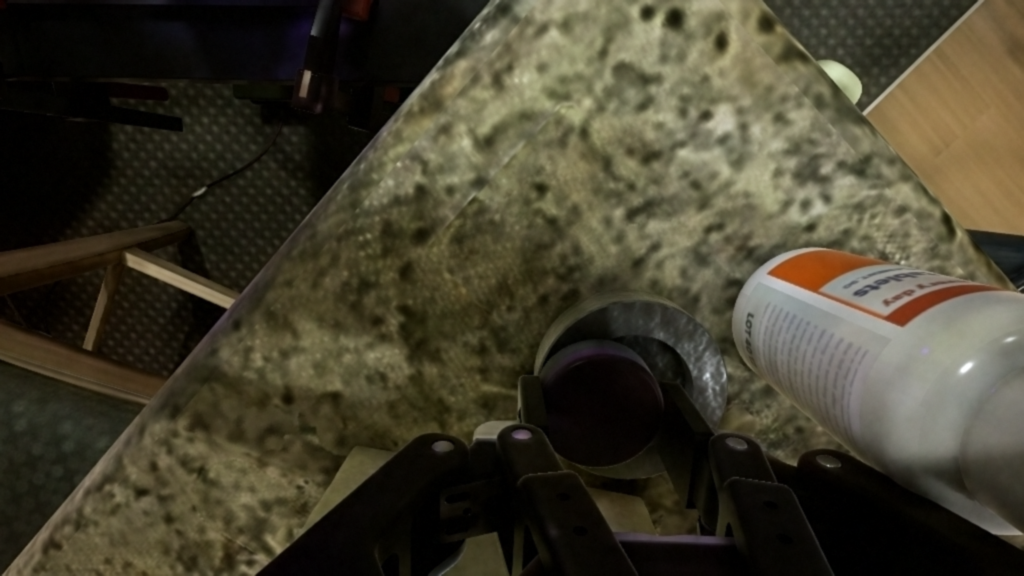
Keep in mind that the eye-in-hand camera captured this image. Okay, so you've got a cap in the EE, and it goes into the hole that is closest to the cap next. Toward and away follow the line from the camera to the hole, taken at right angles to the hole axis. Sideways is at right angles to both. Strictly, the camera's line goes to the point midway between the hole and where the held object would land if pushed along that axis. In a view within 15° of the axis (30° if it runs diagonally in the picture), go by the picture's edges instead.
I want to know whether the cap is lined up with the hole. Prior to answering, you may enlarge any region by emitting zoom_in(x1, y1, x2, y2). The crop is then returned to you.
zoom_in(410, 150, 790, 530)
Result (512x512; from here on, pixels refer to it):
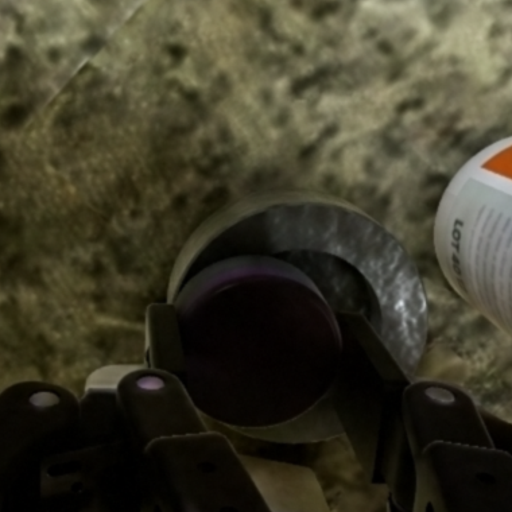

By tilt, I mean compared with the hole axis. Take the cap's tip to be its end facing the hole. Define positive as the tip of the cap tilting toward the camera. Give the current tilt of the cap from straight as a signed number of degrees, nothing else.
3.8

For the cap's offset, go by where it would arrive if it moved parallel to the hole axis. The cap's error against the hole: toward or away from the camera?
Toward

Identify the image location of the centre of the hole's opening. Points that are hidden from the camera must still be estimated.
(298, 328)

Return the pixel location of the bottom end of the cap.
(247, 328)

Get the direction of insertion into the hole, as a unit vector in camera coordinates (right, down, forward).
[0.01, -0.21, 0.98]

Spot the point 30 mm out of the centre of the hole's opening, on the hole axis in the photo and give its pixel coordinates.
(330, 388)

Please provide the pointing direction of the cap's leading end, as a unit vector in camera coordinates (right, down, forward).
[-0.02, -0.27, 0.96]

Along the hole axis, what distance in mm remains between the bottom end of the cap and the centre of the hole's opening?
1.4 mm

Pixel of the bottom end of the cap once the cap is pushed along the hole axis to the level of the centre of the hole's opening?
(246, 326)
